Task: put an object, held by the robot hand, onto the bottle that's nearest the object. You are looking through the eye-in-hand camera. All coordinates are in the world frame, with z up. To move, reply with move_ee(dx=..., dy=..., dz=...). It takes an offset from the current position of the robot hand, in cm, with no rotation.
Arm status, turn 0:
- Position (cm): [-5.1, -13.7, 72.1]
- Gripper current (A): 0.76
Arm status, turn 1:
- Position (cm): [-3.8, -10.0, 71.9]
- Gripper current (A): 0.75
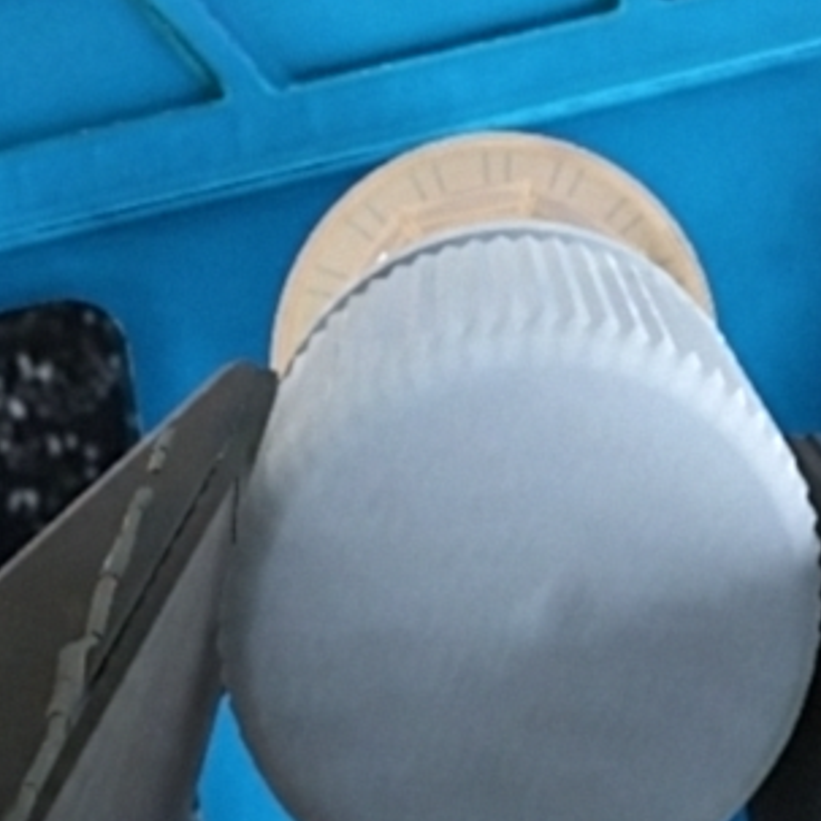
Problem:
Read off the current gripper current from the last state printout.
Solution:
0.75 A
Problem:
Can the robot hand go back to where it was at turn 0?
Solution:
move_ee(dx=-1.3, dy=-3.7, dz=0.2)
